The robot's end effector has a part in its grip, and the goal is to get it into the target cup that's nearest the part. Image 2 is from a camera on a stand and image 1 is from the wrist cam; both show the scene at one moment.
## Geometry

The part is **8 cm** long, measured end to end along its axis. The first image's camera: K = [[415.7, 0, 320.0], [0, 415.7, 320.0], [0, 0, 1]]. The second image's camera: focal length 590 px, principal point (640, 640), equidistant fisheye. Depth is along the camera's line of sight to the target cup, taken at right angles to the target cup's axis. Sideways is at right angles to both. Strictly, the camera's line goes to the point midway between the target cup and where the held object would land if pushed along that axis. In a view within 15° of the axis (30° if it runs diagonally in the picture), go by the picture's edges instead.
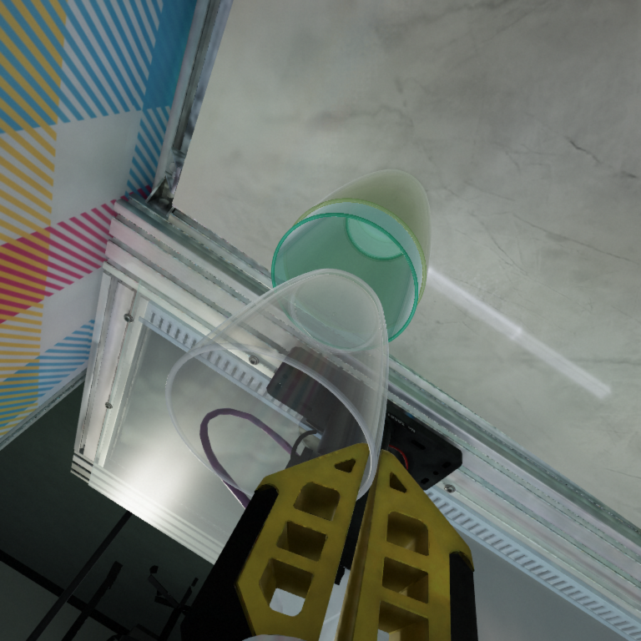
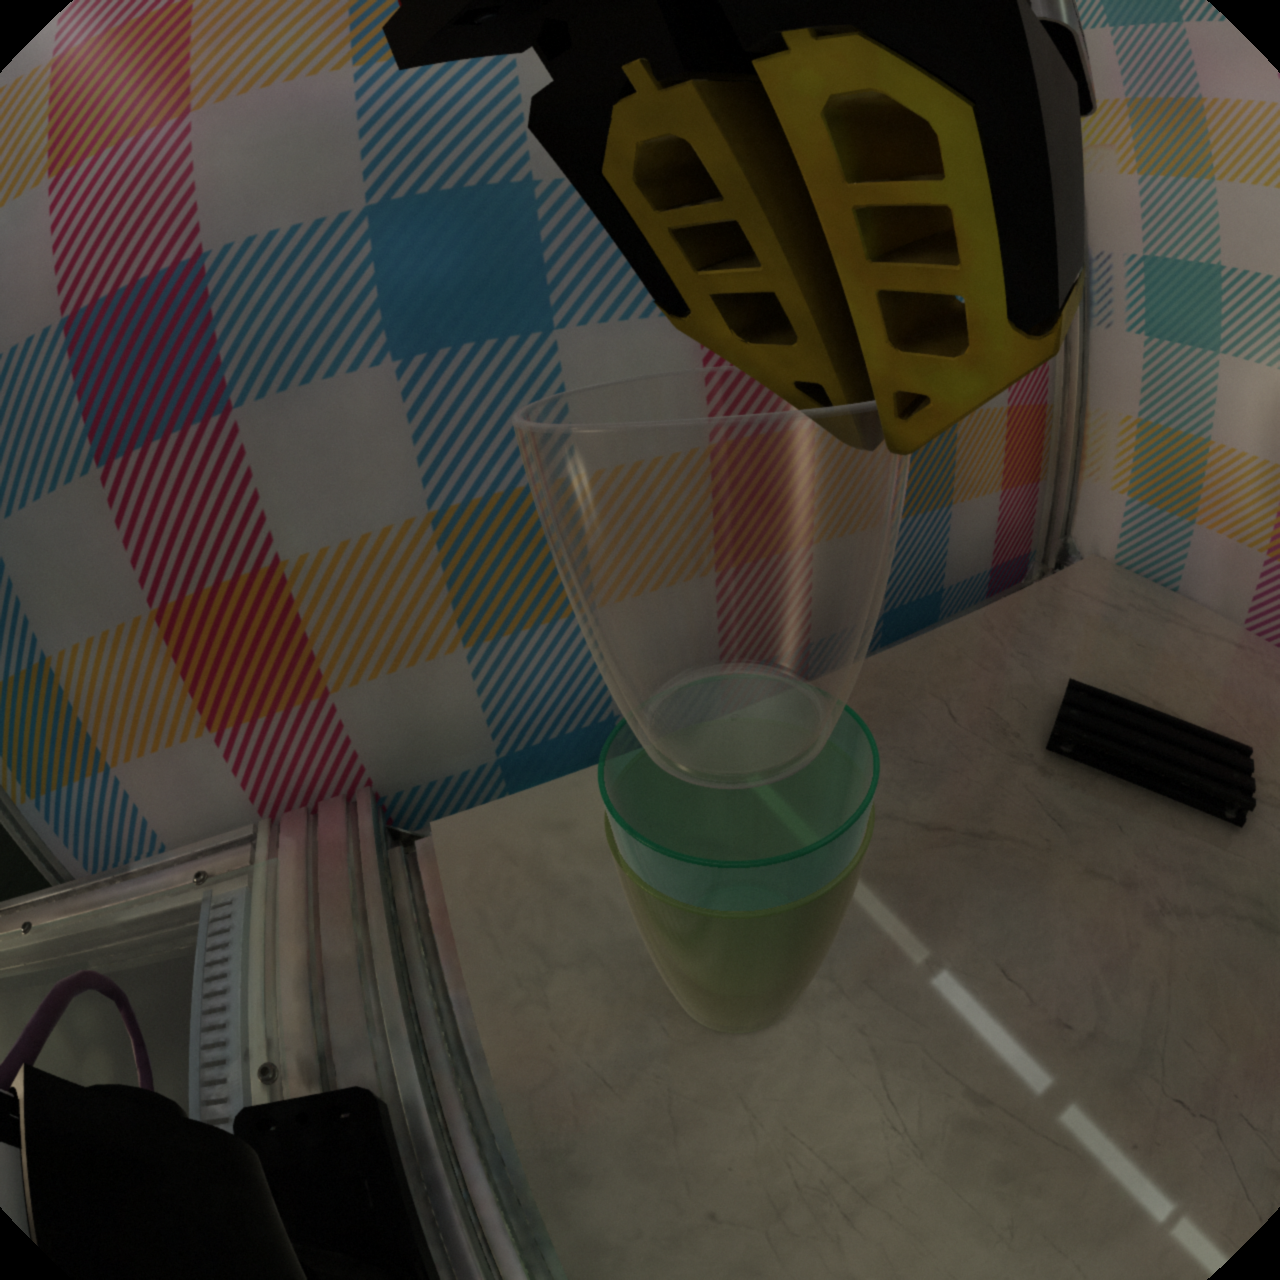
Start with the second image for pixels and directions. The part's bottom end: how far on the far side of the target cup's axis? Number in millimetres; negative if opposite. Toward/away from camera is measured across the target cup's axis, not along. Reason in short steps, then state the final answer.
The second image: leading end at (734, 722), target cup at (738, 753)
The first image: leading end at (335, 312), target cup at (340, 288)
Let g be the gap along the axis, d the offset away from the second image's camera, and s the offset to the right in the second image
s ≈ -0.7 mm
In the second image it looks 7.9 mm out along the axis: 0.74 g + 0.67 d = 7.9
In the first image it looks 11.3 mm out along the axis: 0.54 g - 0.47 d - 0.7 s = 11.3
Solving: g = 15.4 mm, d = -5.3 mm
Answer: -5.3
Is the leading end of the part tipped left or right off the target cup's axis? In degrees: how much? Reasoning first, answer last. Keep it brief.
Leading end at (734, 722)
50 mm back along its center line: (724, 531)
If it were straight, that would be at (725, 530)
The difference has a component of 1.5 px left
At about 4.87 px/mm, that's 1.5 / 4.87 = 0.3 mm
Its rear end leans asin(0.3 / 50) = 0° that way
Answer: 0°
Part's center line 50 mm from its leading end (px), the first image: (297, 379)
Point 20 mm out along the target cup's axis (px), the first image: (328, 307)
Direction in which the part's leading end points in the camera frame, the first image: [0.32, -0.53, 0.78]
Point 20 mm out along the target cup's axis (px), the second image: (736, 694)
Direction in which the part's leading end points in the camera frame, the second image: [0.13, 0.85, 0.51]
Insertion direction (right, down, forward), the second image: [0.12, 0.85, 0.51]
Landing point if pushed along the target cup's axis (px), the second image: (736, 767)
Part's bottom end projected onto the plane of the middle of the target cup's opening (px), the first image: (344, 297)
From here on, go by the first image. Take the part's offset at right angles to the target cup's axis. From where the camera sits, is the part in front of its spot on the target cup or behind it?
behind
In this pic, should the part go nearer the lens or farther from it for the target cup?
Nearer
